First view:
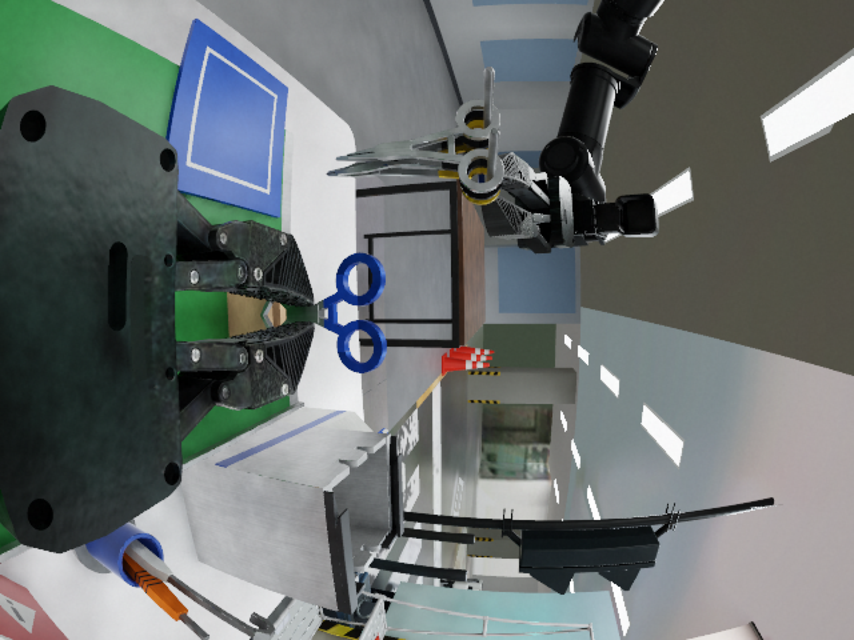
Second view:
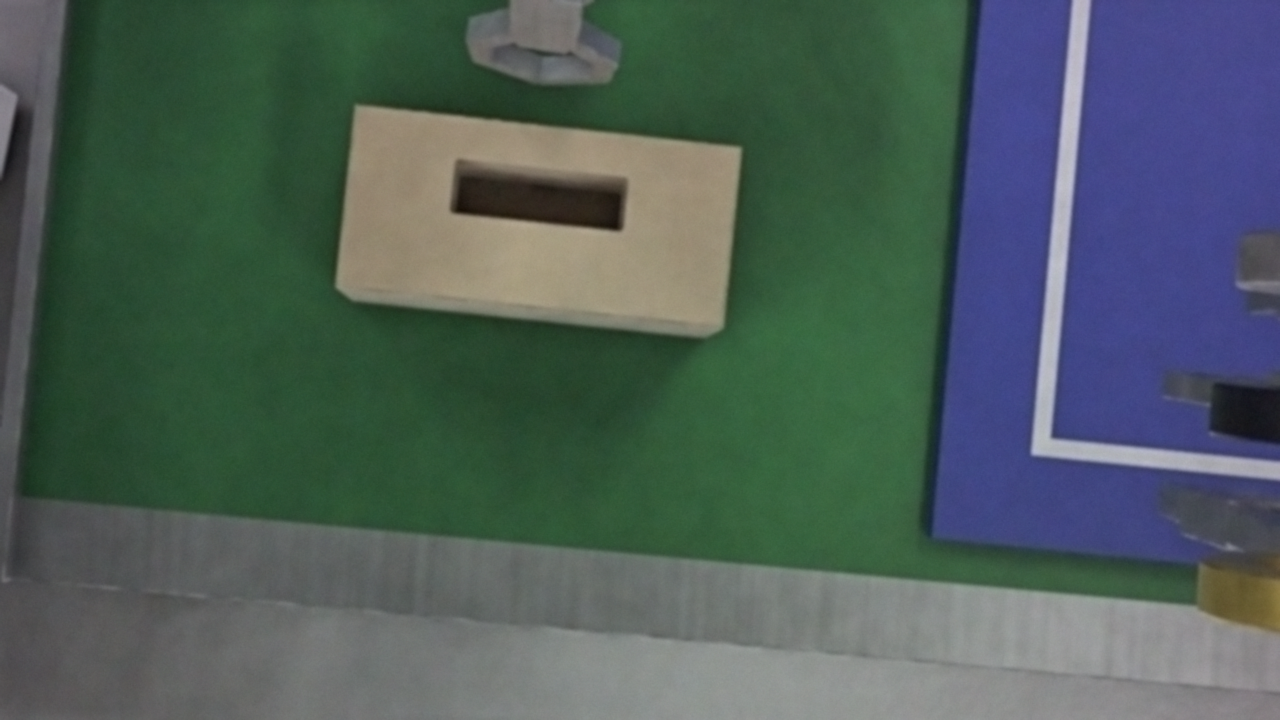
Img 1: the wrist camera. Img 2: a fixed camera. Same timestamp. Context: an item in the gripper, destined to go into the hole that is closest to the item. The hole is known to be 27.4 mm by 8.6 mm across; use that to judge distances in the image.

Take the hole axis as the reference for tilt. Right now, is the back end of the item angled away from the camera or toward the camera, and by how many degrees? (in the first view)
Toward the camera, 6 degrees
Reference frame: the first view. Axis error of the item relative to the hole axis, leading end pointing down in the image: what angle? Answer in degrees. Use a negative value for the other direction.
0
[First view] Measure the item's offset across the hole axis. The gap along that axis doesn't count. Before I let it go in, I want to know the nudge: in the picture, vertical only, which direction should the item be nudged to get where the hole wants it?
Up
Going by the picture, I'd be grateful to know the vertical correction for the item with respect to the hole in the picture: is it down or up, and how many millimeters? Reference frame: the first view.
Up, 2.4 mm
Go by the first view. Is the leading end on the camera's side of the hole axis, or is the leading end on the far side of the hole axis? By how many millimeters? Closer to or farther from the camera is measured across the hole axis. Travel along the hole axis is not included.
Camera's side, 18.6 mm
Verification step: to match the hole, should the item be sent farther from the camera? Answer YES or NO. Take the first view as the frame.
YES
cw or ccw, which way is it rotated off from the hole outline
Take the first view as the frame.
cw
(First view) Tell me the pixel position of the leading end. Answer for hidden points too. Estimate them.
(262, 314)
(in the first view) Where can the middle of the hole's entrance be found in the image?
(276, 310)
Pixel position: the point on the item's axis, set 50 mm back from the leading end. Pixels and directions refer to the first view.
(329, 313)
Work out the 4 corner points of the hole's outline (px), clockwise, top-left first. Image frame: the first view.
(271, 289), (279, 289), (281, 331), (273, 332)
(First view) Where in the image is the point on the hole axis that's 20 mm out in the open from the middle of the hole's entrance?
(302, 310)
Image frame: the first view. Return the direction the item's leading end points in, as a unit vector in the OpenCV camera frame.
[-0.94, 0.01, 0.33]
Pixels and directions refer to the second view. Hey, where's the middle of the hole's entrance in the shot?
(539, 195)
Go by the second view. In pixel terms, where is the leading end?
(541, 72)
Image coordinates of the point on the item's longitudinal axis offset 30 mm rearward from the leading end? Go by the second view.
(546, 11)
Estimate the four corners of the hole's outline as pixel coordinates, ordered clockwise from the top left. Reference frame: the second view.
(454, 158), (629, 177), (623, 232), (449, 213)
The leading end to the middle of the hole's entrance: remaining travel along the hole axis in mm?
2.7 mm
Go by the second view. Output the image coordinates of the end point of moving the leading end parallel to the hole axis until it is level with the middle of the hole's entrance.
(540, 75)
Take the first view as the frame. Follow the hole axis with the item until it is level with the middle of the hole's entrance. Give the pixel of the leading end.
(258, 315)
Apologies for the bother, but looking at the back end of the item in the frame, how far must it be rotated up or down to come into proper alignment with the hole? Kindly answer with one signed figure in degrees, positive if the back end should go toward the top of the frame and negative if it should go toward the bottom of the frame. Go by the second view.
-6°
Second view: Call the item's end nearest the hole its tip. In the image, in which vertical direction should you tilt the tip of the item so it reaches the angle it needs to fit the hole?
Up
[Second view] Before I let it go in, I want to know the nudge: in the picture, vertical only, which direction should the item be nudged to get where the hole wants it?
Down
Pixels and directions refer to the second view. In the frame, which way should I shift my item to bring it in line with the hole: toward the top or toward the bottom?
bottom
